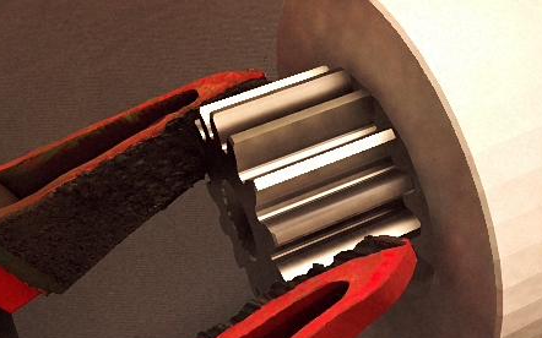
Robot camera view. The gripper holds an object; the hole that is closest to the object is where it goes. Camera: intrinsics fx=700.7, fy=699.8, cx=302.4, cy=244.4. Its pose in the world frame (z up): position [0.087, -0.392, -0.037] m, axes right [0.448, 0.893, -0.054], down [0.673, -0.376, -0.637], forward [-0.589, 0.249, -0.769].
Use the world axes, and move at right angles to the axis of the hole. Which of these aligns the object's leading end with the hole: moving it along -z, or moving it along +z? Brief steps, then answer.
Move toward the bottom of the picture ≈ 3.1 mm, along [0.76, 0.00, -0.65]
Move to the far side ≈ 2.3 mm, along [-0.65, 0.00, -0.76]
z: 3.1 × -0.65 + 2.3 × -0.76 = -3.8 mm
=> -z
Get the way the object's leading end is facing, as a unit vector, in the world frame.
[0.00, 1.00, -0.01]
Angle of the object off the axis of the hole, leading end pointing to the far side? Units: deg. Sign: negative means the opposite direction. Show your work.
If it were straight, the object would be seen about 69° from end-on
It's seen about 68° from end-on
Its back end leans 69 - 68 = 1° to the near side, so its leading end points to the far side
=> 1
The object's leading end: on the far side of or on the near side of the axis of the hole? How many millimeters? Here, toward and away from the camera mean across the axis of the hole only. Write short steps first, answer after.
Leading end at (360, 173), hole at (366, 188)
Gap along the axis ≈ 0.8 mm
Pushed straight in, it lands at (364, 172)
Its miss has a component of 4.4 px to the near side
Scale that way ≈ 1.88 px/mm
Offset = 4.4 / 1.88 = 2.3 mm
=> Near side, 2.3 mm
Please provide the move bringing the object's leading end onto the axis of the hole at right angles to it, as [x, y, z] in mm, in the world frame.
[0.8, 0.0, -3.8]
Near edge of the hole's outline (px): (416, 170)
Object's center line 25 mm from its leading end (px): (240, 220)
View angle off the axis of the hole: 69°
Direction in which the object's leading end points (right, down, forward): [0.89, -0.37, 0.26]
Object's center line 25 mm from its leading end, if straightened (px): (241, 221)
